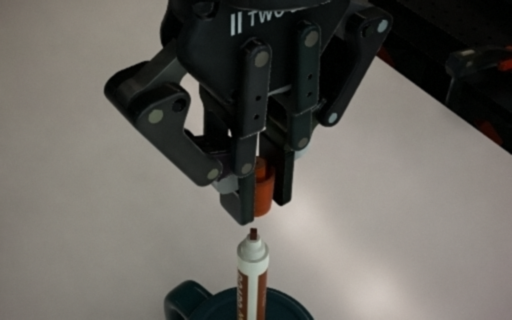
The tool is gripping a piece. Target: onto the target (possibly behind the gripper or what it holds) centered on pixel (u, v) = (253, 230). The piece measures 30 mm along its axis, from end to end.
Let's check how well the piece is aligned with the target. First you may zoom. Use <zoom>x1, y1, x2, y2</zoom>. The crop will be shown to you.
<zoom>200, 160, 300, 260</zoom>
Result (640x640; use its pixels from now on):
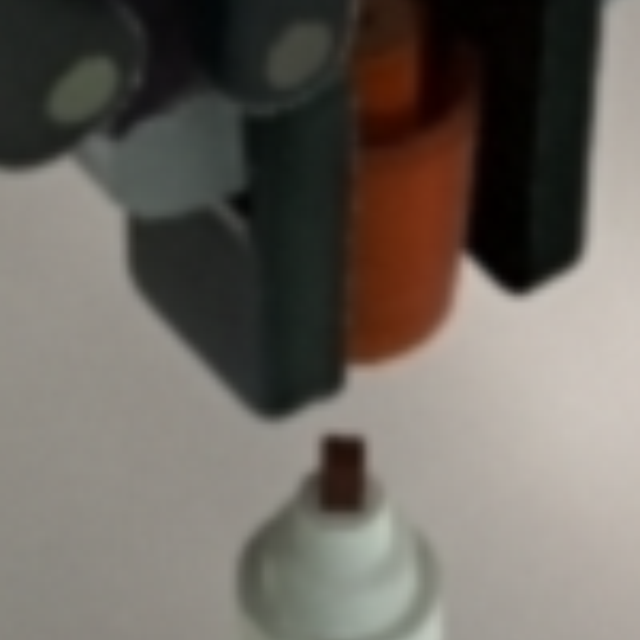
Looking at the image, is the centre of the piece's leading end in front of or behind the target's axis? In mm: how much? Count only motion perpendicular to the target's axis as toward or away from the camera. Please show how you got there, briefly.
Leading end at (345, 283), target at (343, 450)
Gap along the axis ≈ 15.4 mm
Pushed straight on, it lands at (342, 407)
Its miss has a component of 43.6 px away from the viewer
Scale that way ≈ 9.22 px/mm
Offset = 43.6 / 9.22 = 4.7 mm
So: Behind, 4.7 mm
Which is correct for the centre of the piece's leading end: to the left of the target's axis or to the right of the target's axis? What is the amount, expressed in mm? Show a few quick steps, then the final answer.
Leading end at (345, 283), target at (343, 450)
Gap along the axis ≈ 15.4 mm
Pushed straight on, it lands at (342, 407)
Its miss has a component of 2.5 px to the left
Scale that way ≈ 11.96 px/mm
Offset = 2.5 / 11.96 = 0.2 mm
So: Left, 0.2 mm
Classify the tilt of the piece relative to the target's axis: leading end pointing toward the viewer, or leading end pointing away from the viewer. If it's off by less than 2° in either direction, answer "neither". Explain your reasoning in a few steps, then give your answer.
If it were straight, the piece would be seen about 42° from end-on
It's seen about 42° from end-on
Its top leans 42 - 42 = 0°
So: neither
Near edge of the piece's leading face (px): (343, 369)
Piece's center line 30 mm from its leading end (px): (357, 20)
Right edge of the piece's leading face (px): (457, 287)
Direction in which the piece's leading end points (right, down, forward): [-0.03, 0.72, 0.69]
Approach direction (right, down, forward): [-0.02, 0.72, 0.69]
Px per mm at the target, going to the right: 12.0
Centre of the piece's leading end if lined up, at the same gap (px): (346, 327)
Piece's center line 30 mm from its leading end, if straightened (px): (353, 18)
